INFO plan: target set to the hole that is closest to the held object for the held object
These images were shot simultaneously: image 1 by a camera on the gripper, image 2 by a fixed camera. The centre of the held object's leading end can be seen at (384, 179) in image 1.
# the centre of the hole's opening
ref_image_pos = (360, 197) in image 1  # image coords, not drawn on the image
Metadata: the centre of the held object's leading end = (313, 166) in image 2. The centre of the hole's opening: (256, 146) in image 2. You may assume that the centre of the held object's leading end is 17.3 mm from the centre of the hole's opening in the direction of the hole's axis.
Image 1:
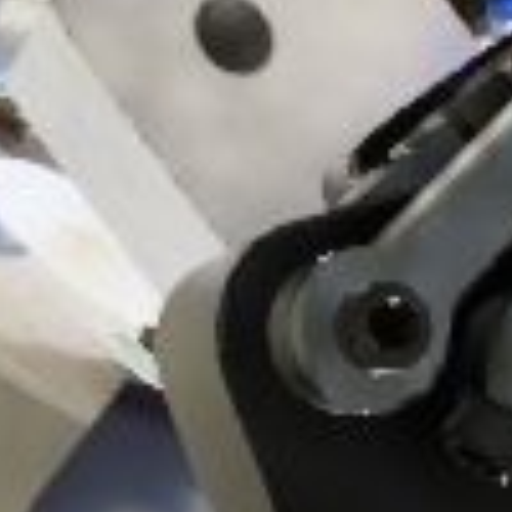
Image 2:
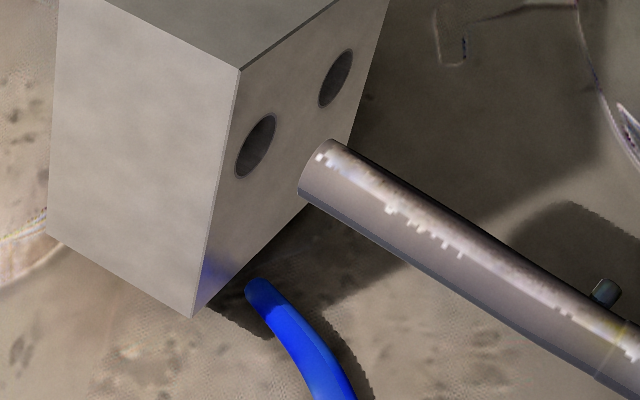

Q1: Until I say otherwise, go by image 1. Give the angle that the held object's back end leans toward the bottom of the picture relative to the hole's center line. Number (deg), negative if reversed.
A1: -3

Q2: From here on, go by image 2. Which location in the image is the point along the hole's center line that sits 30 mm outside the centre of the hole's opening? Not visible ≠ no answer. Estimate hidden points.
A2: (351, 197)

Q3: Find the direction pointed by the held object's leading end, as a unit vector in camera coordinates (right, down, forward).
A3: [-0.83, -0.51, 0.21]

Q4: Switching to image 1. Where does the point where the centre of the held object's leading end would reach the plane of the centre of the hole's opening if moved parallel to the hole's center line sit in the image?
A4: (350, 201)

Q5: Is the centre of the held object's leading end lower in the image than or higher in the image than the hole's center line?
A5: Lower

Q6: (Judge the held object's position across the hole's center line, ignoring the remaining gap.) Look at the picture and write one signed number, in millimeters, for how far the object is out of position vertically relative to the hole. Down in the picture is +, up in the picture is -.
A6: +1.6 mm

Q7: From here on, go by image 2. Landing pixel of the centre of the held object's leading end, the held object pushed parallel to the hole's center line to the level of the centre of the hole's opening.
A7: (259, 137)

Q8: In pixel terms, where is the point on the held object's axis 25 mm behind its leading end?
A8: (394, 214)

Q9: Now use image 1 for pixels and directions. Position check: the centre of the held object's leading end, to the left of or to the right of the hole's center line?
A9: Left

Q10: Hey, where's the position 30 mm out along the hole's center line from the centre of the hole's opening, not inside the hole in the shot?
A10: (421, 156)
